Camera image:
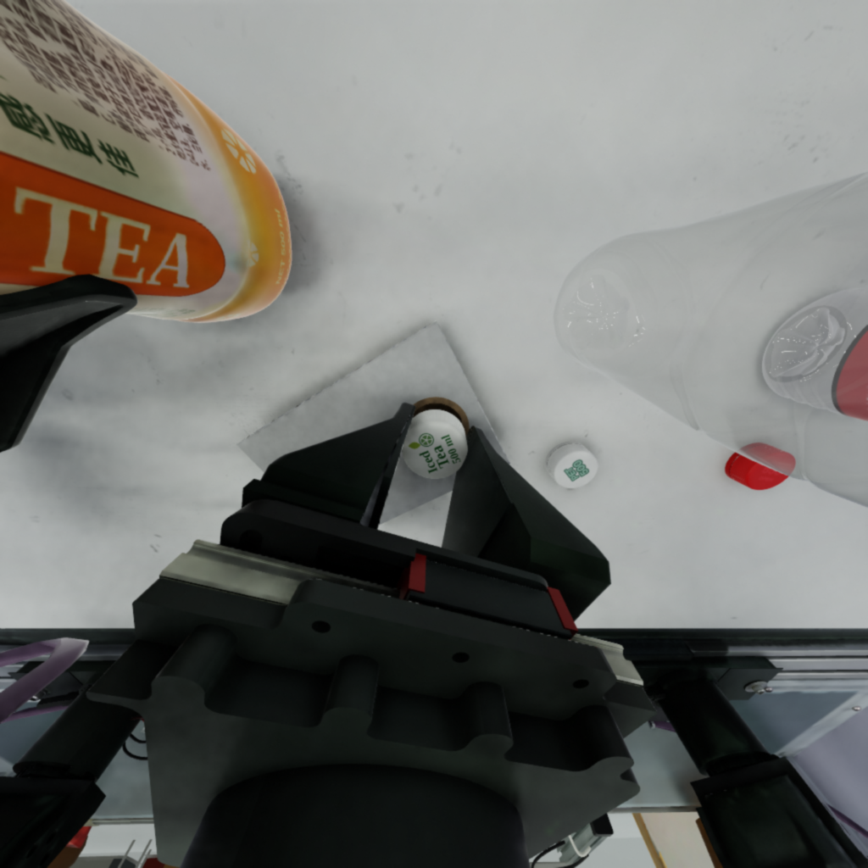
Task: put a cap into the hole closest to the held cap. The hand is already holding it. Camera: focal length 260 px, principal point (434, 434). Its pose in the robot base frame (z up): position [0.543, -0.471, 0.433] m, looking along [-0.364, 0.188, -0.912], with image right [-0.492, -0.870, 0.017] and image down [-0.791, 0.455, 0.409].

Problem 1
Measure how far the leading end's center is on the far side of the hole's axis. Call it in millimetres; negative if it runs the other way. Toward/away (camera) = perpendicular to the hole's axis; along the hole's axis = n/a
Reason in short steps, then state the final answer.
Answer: Leading end at (435, 438), hole at (435, 429)
Gap along the axis ≈ 15.8 mm
Pushed straight in, it lands at (434, 426)
Its miss has a component of 3.8 px towards the camera
Scale that way ≈ 1.64 px/mm
Offset = 3.8 / 1.64 = 2.3 mm
So: -2.3
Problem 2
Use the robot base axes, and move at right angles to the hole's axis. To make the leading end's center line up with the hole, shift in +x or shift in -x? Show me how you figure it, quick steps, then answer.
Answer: Move right ≈ 0.4 mm, along [-0.45, -0.89, 0.00]
Move away from the camera ≈ 2.3 mm, along [-0.89, 0.45, 0.00]
x: 0.4 × -0.45 + 2.3 × -0.89 = -2.2 mm
So: -x
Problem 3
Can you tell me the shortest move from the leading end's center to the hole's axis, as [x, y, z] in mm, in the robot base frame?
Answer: [-2.3, 0.7, 0.0]
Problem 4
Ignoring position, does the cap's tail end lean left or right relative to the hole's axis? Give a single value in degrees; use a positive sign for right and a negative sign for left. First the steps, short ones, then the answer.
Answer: Leading end at (435, 438)
10 mm back along its center line: (434, 447)
If it were straight, that would be at (435, 447)
The difference has a component of 0.6 px left
At about 2.13 px/mm, that's 0.6 / 2.13 = 0.3 mm
Its tail end leans asin(0.3 / 10) = 2° that way, so its leading end points right
So: -2
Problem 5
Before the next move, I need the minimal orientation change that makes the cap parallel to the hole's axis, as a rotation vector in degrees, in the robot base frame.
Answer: [1, -1, 0]
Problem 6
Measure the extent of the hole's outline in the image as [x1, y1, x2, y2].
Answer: [407, 403, 463, 454]
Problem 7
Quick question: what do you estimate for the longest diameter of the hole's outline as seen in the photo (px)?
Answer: 56
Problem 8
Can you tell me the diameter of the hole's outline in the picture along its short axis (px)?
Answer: 51
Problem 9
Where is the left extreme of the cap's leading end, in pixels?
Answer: (404, 439)
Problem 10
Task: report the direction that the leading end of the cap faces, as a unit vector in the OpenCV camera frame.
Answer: [0.01, -0.40, 0.92]
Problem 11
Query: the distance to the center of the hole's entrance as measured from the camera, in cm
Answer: 14.7 cm
